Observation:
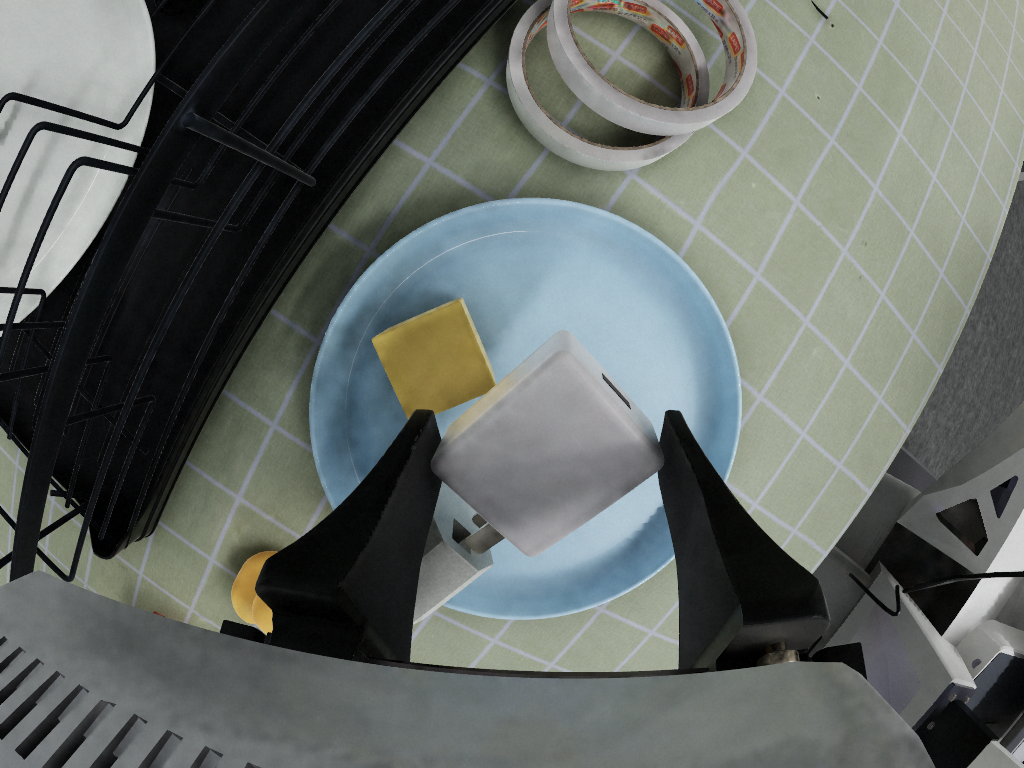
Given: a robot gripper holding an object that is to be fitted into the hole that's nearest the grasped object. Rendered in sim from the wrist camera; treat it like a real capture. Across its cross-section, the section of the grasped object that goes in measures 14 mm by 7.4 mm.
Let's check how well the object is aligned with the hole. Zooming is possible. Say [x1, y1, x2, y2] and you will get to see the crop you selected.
[400, 410, 590, 600]
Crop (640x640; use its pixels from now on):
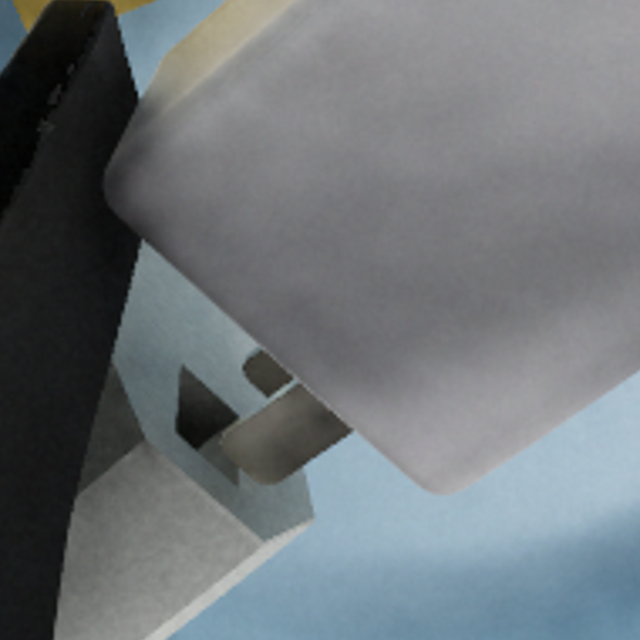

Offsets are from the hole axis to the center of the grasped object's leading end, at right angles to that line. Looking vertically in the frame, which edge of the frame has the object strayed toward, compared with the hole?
The bottom edge

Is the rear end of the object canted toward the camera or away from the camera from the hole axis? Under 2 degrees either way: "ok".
toward

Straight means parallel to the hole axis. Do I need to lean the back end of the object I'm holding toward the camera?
No.

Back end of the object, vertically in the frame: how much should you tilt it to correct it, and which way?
4°, up

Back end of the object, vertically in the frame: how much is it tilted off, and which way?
4°, down

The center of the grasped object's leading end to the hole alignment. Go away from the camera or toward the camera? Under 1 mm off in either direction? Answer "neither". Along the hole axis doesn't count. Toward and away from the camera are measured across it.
away

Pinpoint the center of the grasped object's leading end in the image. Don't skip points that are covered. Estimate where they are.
(251, 425)

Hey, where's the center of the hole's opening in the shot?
(208, 423)

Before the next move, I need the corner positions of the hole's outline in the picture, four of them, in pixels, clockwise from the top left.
(180, 362), (238, 415), (238, 487), (175, 432)

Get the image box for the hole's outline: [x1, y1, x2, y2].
[175, 362, 238, 487]

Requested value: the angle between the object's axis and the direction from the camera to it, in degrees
58 degrees

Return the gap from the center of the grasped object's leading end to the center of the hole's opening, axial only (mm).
4.1 mm

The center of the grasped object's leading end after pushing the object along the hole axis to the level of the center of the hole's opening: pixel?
(221, 449)

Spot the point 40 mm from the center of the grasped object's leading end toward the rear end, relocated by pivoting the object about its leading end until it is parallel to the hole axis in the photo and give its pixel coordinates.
(558, 161)
